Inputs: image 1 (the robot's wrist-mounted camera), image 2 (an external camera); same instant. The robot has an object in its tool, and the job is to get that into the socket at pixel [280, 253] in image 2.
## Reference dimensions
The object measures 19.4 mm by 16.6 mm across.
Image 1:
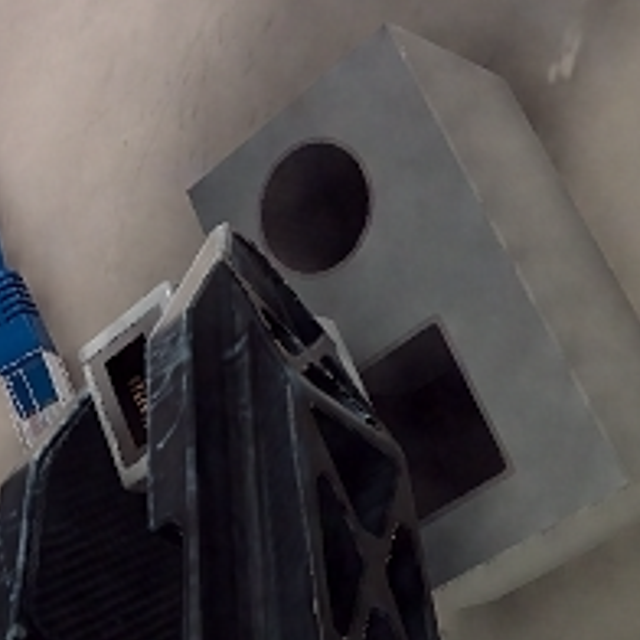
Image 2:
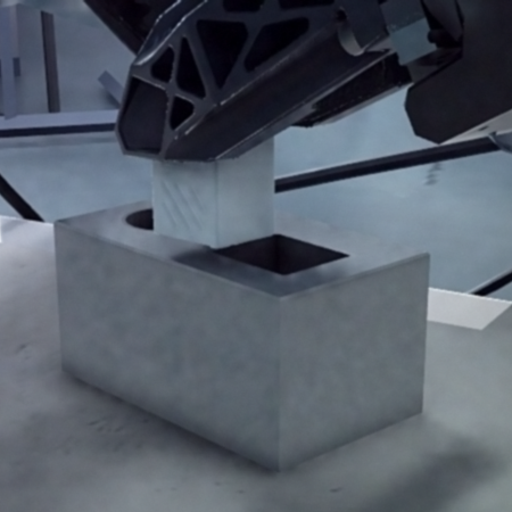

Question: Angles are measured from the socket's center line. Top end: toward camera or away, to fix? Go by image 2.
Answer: toward

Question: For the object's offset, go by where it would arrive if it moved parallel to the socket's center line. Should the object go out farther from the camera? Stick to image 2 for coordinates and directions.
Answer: Yes

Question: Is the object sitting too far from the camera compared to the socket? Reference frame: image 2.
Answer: No

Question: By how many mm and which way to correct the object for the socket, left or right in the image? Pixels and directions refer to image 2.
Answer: 13.6 mm right

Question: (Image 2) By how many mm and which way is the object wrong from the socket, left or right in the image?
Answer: 13.6 mm left
